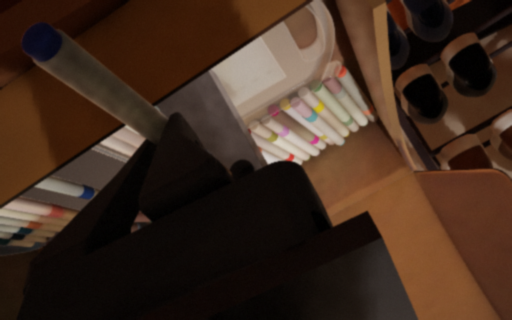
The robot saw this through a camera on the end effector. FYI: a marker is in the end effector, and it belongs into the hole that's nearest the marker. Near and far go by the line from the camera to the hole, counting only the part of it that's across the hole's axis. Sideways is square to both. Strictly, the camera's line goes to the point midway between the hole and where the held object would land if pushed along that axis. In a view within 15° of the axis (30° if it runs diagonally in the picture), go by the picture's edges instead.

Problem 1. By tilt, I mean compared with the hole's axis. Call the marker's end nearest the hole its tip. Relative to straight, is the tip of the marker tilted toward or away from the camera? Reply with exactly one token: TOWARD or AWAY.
AWAY
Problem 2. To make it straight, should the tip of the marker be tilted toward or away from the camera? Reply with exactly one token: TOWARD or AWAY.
TOWARD
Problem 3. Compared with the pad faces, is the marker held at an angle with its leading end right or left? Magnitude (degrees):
0.1° right
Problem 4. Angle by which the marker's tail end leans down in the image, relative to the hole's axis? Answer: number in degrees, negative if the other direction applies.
-4.5
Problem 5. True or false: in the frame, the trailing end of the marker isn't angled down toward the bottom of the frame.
True
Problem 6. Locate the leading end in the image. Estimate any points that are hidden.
[224, 178]
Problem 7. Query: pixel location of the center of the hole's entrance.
[241, 172]
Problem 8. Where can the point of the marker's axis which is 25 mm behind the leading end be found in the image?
[204, 163]
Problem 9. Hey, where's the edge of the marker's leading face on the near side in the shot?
[231, 182]
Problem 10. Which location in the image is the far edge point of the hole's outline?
[230, 167]
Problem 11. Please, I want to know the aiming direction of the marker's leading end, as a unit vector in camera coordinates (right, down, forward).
[0.29, 0.31, 0.91]
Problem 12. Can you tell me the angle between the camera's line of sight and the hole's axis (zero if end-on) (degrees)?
26.7
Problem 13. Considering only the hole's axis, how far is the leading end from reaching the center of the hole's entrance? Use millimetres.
20.1 mm
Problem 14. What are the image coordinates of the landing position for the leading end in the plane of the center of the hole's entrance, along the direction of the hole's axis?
[239, 186]
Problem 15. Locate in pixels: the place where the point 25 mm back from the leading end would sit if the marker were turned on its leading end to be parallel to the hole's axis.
[200, 166]
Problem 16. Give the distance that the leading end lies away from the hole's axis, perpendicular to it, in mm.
7.4
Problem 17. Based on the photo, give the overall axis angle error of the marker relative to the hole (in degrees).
4.8
